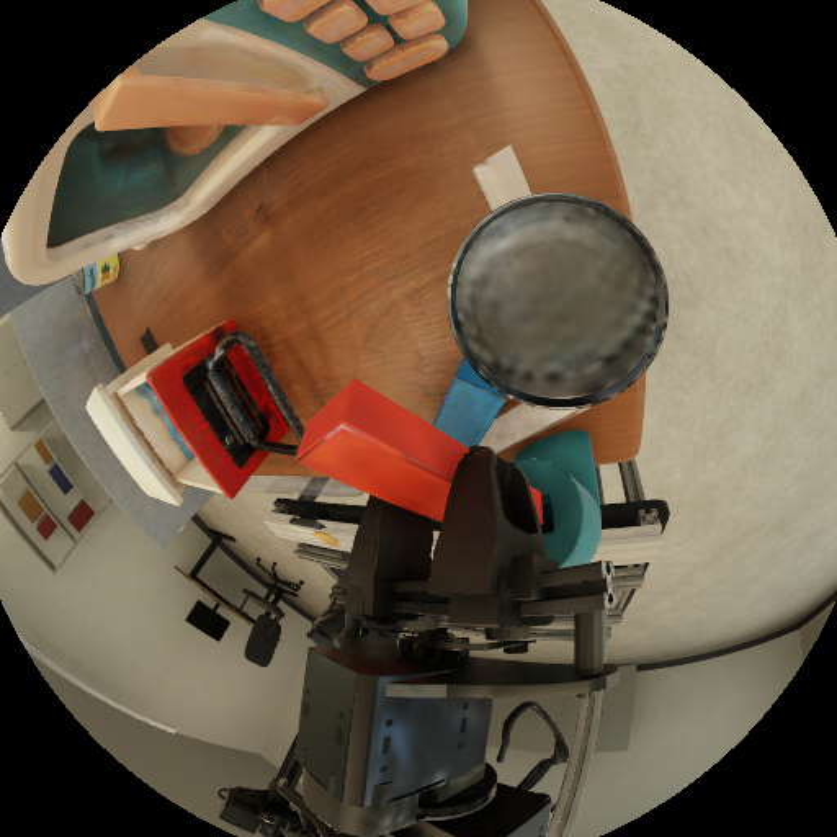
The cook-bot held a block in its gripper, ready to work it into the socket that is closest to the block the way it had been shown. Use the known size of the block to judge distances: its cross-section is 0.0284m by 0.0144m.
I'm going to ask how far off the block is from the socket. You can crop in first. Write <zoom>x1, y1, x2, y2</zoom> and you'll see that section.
<zoom>250, 300, 610, 660</zoom>
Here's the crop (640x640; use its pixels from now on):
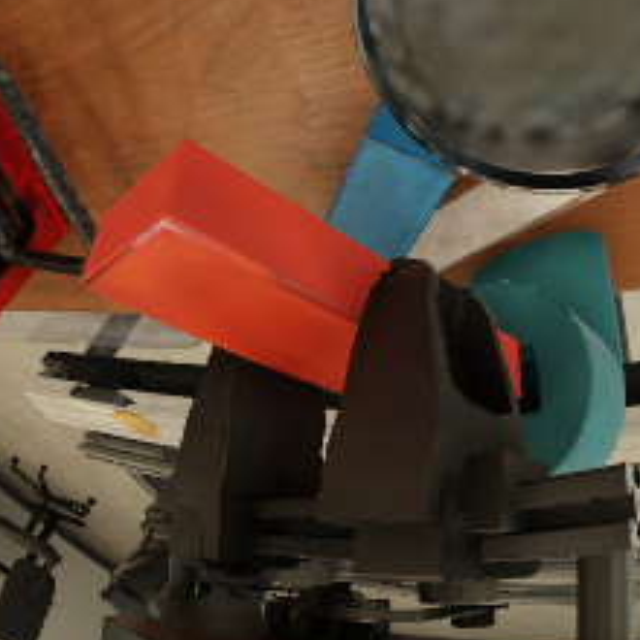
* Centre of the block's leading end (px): (468, 383)
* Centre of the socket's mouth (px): (480, 390)
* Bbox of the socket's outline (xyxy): [426, 342, 541, 432]
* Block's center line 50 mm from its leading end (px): (315, 312)
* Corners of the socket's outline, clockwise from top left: (426, 370), (534, 342), (541, 411), (428, 432)
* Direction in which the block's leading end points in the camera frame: [0.74, 0.45, 0.50]
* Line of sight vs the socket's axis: 29°
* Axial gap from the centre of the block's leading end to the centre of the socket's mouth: 6.8 mm
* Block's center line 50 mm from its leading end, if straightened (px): (330, 326)
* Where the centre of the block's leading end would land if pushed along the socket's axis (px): (481, 388)
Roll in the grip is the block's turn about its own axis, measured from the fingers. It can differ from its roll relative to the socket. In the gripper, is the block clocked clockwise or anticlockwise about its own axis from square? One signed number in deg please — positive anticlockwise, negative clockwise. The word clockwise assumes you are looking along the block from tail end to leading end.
0
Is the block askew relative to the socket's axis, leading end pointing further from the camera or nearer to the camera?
Nearer
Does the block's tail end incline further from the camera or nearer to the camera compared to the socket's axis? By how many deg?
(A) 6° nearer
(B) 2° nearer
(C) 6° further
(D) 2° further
C
